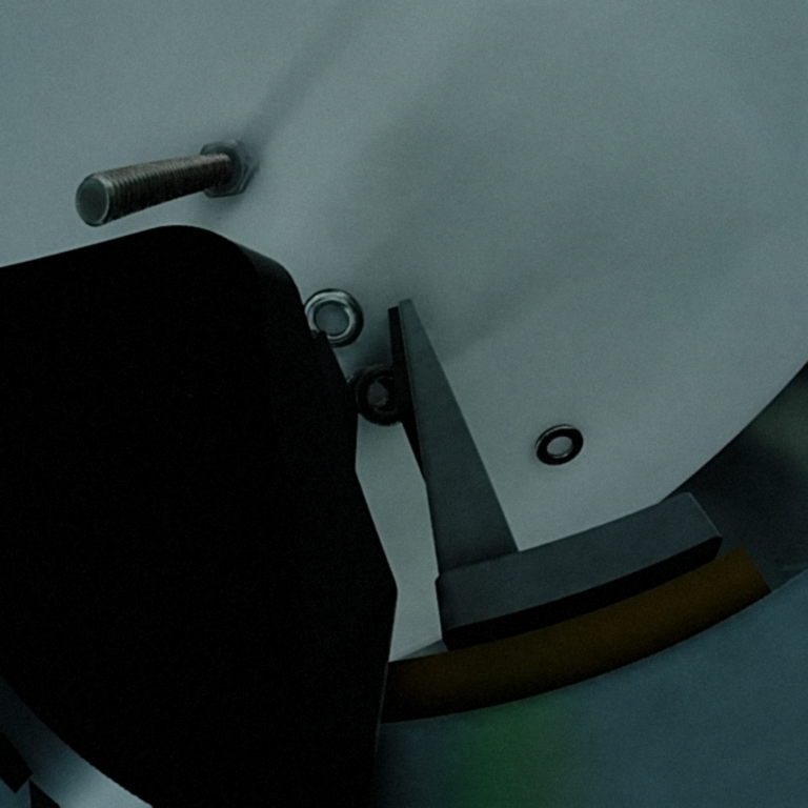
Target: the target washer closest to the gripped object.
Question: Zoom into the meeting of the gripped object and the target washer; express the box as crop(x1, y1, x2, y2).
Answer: crop(290, 300, 470, 480)
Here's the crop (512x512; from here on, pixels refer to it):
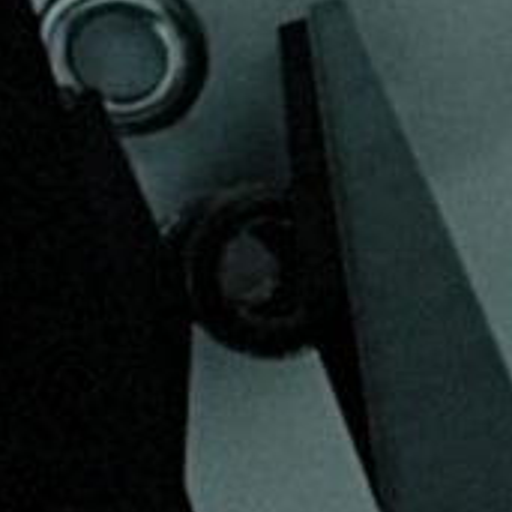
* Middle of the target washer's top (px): (230,267)
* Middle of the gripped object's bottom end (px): (272,269)
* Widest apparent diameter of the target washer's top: 166 px
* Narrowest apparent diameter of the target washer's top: 138 px
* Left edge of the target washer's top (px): (147,257)
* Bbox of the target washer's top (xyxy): [148, 196, 312, 334]
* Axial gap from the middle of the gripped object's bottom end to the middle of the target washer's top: 9.2 mm
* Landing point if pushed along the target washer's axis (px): (277,226)
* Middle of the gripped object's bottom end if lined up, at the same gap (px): (223,313)
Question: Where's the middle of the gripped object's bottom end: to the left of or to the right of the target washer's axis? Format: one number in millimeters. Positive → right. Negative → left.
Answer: 4.8
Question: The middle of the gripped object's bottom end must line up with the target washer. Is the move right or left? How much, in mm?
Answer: Left, 4.8 mm
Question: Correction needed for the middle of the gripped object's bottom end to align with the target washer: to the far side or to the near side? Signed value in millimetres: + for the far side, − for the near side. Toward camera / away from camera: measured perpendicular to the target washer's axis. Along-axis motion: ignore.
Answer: 6.6
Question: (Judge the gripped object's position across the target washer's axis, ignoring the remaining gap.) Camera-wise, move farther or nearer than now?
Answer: Farther
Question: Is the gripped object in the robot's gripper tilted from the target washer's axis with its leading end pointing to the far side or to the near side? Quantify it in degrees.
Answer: Far side, 37°
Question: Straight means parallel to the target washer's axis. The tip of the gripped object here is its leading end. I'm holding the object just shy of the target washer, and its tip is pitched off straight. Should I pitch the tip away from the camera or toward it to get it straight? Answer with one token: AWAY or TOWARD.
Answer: TOWARD
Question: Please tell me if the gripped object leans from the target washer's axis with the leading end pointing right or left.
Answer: Right
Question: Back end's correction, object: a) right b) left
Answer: a
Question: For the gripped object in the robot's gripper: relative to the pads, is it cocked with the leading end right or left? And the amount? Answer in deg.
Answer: Can't tell exactly from this view: somewhere between 9° left and 30° right. I'd look again from closer, or from another side.
